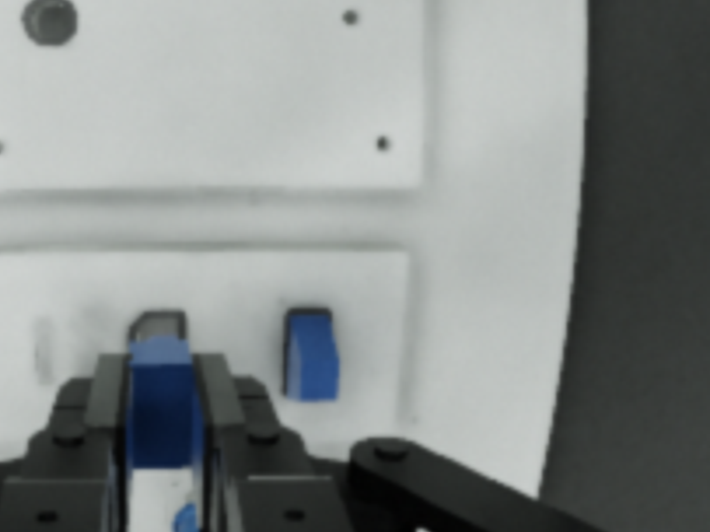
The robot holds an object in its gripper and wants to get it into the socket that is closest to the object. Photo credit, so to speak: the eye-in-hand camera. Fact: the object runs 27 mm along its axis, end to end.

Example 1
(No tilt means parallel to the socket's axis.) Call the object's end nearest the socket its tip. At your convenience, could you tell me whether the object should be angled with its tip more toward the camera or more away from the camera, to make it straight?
Toward
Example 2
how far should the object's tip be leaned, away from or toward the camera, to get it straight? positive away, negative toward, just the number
-3°
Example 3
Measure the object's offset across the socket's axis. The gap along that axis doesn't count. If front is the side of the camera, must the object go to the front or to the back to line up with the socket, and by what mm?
To the back, 2.5 mm.
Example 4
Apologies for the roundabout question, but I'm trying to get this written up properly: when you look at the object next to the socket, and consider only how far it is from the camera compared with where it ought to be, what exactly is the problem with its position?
It's too close to the camera
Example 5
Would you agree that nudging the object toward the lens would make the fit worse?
Yes
